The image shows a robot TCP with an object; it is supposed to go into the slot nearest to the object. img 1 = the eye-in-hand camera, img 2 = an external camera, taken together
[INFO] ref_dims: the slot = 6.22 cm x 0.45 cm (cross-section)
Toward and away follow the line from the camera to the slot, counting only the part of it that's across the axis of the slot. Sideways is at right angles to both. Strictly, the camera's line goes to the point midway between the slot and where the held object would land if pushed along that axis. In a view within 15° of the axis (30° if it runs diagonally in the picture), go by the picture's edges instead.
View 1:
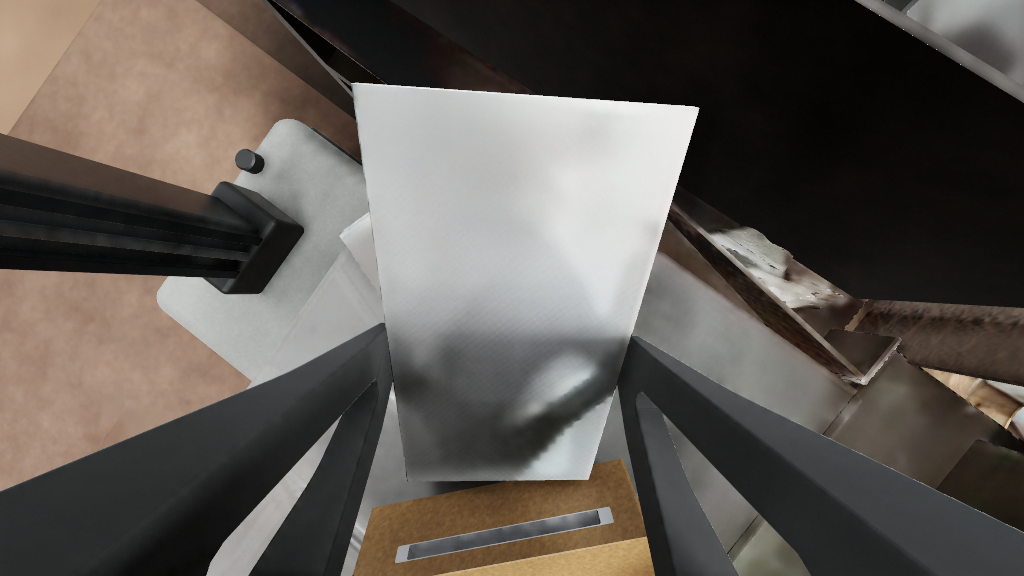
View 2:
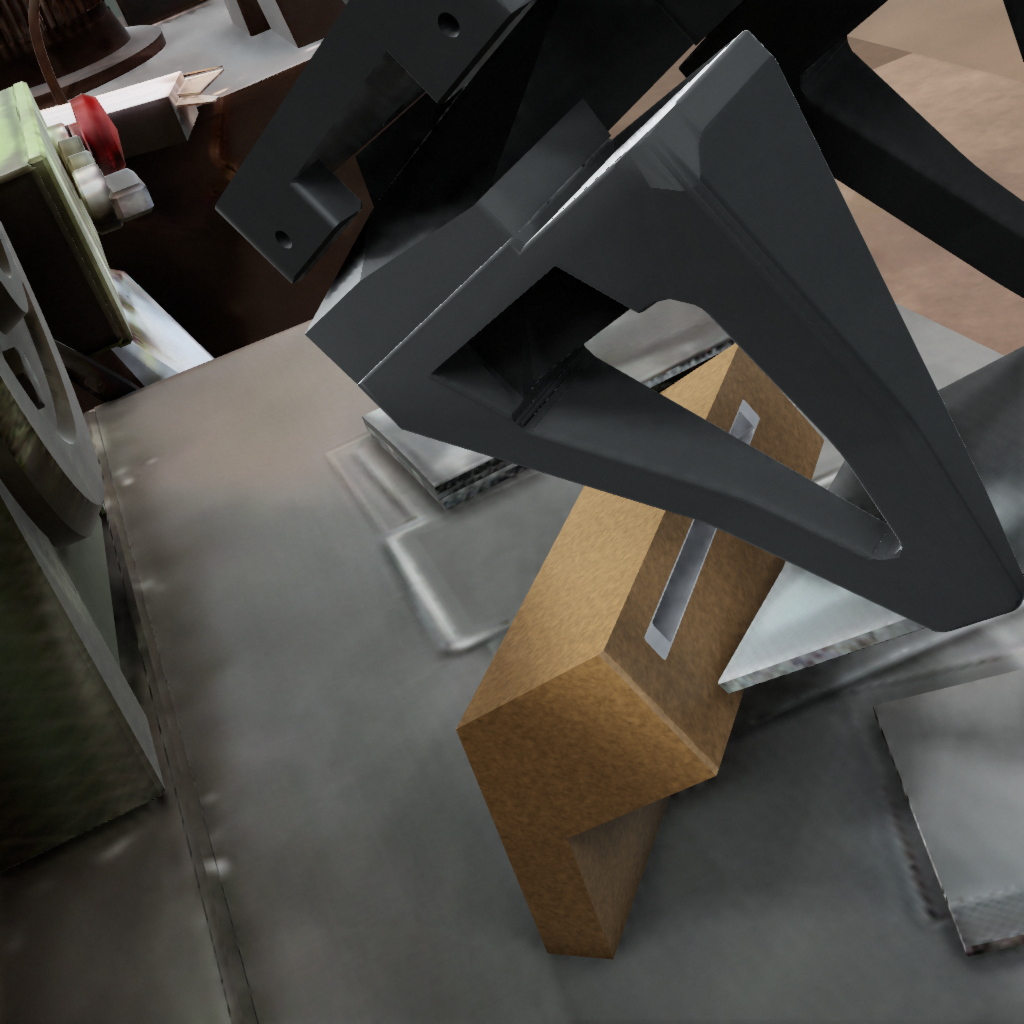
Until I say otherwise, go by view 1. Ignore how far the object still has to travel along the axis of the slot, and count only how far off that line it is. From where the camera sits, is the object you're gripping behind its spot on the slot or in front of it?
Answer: Behind

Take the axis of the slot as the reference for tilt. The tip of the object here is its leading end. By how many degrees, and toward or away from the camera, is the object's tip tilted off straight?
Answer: 11 degrees, away from the camera.

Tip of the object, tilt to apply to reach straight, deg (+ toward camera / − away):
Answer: 11°
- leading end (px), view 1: (499, 476)
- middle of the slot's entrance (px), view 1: (502, 534)
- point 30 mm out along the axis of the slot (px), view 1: (476, 474)
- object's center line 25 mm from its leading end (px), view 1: (503, 427)
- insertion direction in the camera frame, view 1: [0.23, 0.87, 0.45]
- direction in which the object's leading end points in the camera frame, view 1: [-0.07, 0.85, 0.52]
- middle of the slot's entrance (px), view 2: (708, 516)
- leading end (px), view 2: (800, 552)
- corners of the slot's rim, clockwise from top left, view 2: (739, 410), (754, 428), (670, 643), (651, 623)
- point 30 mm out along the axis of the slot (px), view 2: (851, 434)
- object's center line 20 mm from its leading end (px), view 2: (883, 516)
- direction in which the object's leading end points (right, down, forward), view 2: [-0.48, 0.30, 0.82]
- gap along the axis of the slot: 9.8 mm
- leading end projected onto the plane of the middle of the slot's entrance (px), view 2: (755, 576)
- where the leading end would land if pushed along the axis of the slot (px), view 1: (506, 494)
